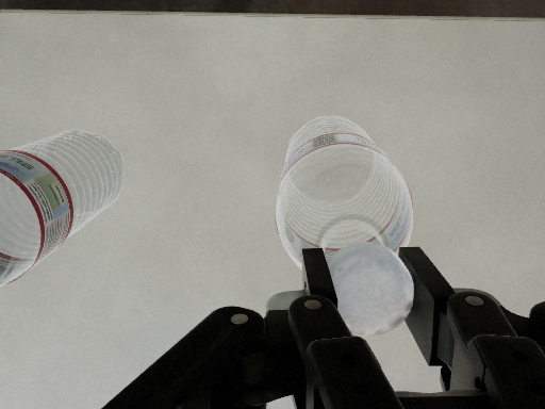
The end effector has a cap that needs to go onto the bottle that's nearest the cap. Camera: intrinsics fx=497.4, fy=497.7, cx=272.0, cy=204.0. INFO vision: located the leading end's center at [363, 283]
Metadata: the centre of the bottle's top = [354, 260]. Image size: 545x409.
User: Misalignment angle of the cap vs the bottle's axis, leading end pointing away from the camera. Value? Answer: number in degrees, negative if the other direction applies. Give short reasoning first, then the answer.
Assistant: If it were straight, the cap would be seen about 25° from end-on
It's seen about 24° from end-on
Its rear end leans 25 - 24 = 1° toward the camera, so its leading end points away from the camera
Final answer: +1

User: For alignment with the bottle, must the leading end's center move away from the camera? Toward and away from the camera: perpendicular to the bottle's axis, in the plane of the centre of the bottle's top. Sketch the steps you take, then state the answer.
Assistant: Leading end at [363, 283], bottle at [354, 260]
Gap along the axis ≈ 16.0 mm
Pushed straight on, it lands at [358, 264]
Its miss has a component of 4.8 px away from the camera
Scale that way ≈ 2.62 px/mm
Offset = 4.8 / 2.62 = 1.8 mm
Final answer: No

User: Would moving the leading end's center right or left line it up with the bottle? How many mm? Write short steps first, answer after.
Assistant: Leading end at [363, 283], bottle at [354, 260]
Gap along the axis ≈ 16.0 mm
Pushed straight on, it lands at [358, 264]
Its miss has a component of 3.1 px right
Scale that way ≈ 2.83 px/mm
Offset = 3.1 / 2.83 = 1.1 mm
Final answer: 1.1 mm left
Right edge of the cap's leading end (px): [405, 272]
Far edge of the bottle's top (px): [361, 288]
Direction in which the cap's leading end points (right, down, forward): [-0.02, -0.21, 0.98]
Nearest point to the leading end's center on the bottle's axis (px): [358, 278]
